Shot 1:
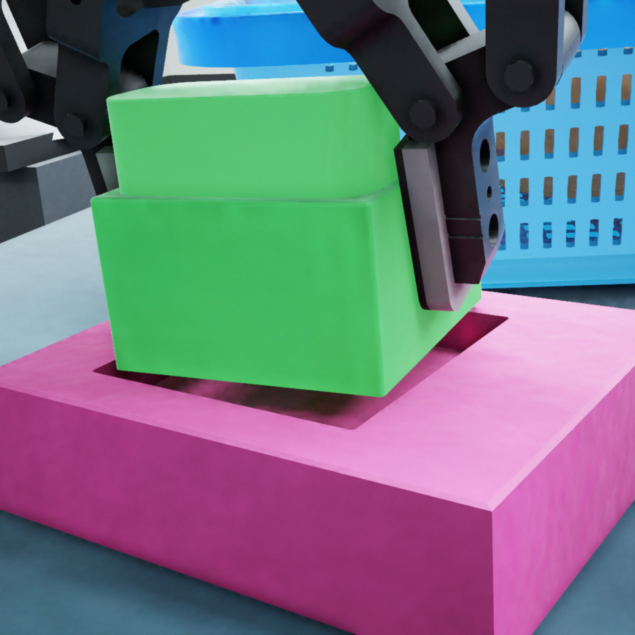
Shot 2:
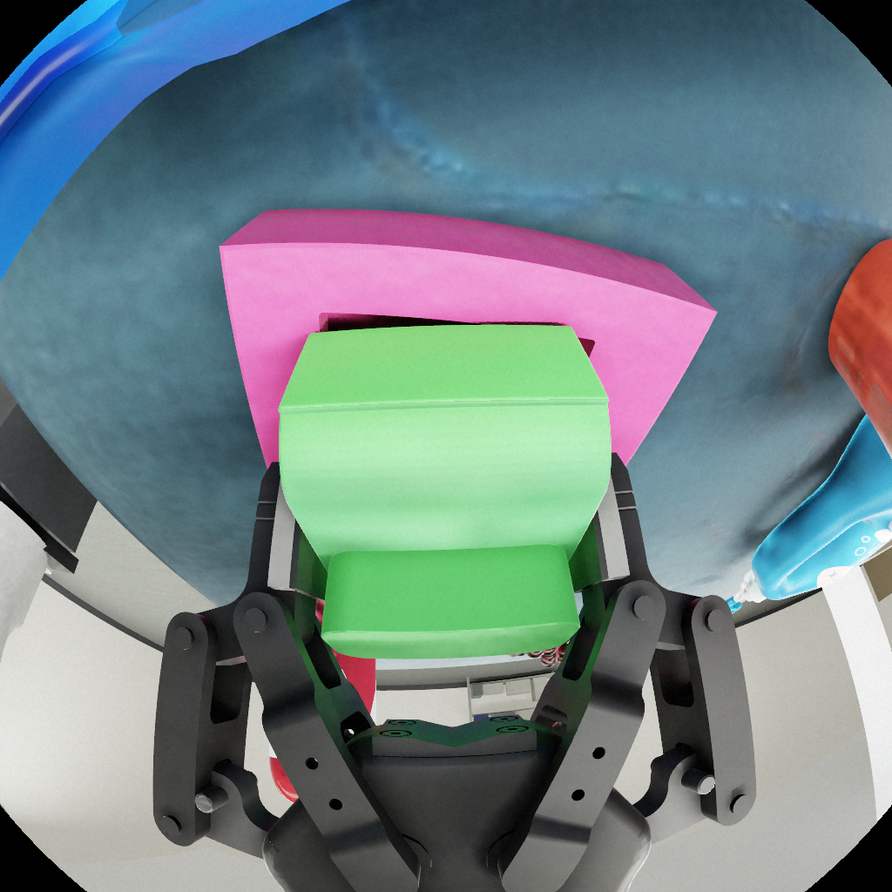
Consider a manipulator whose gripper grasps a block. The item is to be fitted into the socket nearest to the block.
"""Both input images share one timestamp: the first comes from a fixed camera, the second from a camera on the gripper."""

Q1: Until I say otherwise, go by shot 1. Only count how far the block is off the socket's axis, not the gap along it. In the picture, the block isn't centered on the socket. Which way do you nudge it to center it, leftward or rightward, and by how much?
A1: Leftward, 0.6 mm

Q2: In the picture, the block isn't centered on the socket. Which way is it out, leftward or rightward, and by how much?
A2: Rightward, 0.6 mm

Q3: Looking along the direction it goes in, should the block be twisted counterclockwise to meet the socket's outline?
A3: No.

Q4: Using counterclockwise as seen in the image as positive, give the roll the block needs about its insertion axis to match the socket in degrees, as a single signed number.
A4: -9

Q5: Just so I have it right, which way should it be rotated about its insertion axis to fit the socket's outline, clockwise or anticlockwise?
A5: Clockwise

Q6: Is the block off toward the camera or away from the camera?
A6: away from the camera

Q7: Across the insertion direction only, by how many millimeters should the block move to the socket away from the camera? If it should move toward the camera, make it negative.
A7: -2.9 mm
